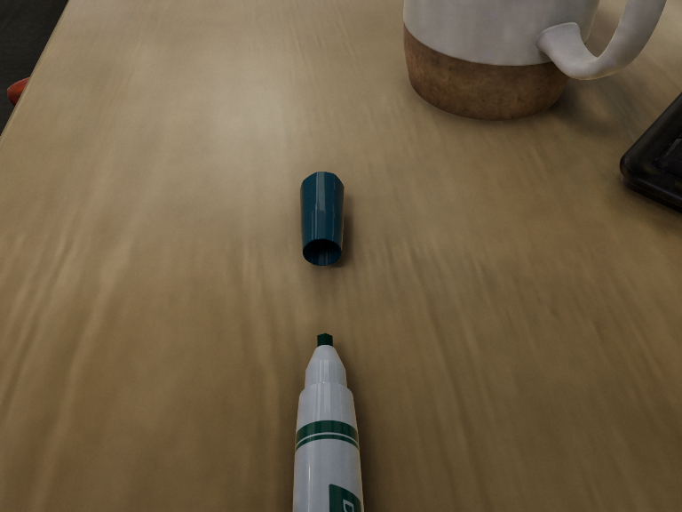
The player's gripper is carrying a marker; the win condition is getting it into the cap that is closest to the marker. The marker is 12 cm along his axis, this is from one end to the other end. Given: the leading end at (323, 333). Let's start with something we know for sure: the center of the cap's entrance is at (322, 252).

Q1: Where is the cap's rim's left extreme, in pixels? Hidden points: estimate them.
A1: (303, 252)
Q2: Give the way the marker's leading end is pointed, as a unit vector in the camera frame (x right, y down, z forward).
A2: [-0.03, -0.68, 0.73]
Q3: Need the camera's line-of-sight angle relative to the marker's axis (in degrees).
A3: 50°
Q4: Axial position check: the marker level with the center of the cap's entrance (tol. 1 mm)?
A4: no
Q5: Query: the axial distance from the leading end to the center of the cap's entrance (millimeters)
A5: 33.6 mm
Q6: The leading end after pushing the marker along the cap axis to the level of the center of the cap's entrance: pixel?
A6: (323, 258)
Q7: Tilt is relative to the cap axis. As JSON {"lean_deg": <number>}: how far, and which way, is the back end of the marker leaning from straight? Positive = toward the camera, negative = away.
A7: {"lean_deg": 3}
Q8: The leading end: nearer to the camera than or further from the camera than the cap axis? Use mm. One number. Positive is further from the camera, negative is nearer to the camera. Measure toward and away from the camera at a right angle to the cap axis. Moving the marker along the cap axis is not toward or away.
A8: +3.1
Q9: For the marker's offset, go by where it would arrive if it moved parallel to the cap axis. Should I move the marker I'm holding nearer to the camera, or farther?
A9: I should move it nearer.
